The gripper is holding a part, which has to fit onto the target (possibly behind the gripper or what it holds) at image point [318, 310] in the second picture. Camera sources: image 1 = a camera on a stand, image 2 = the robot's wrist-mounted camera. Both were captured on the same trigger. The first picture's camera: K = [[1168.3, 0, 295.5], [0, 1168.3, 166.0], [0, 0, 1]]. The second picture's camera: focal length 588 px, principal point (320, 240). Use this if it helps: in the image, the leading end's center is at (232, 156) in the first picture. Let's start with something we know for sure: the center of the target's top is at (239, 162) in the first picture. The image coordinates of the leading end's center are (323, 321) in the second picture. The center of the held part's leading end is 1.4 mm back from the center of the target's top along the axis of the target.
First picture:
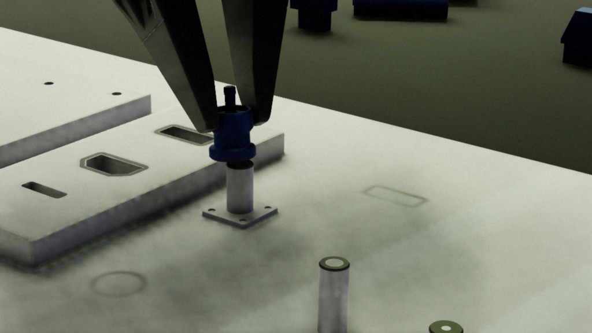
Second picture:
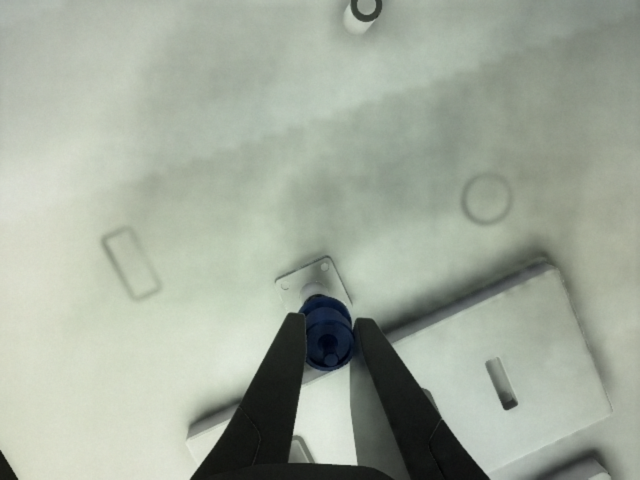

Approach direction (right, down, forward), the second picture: [-0.08, -0.15, 0.98]
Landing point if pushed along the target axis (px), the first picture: (232, 160)
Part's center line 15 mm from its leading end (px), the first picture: (230, 108)
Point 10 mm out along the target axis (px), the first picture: (239, 132)
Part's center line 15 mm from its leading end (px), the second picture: (328, 346)
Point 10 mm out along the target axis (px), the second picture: (321, 321)
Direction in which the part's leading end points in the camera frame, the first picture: [0.03, 0.96, 0.27]
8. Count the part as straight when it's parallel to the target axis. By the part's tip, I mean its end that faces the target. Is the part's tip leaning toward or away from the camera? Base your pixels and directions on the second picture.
It's leaning toward the camera.
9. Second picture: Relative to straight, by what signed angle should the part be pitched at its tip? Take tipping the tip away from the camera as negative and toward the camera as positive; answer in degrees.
-6°
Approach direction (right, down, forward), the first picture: [-0.02, 0.93, 0.37]
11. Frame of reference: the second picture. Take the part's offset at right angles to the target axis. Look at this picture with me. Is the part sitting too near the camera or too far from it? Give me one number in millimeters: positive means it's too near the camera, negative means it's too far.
-2.9 mm
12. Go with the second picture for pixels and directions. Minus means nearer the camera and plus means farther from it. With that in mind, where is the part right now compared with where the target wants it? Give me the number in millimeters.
+2.9 mm
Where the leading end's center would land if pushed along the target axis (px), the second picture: (322, 320)
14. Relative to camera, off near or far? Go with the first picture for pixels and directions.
Far
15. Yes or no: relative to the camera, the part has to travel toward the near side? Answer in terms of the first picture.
Yes
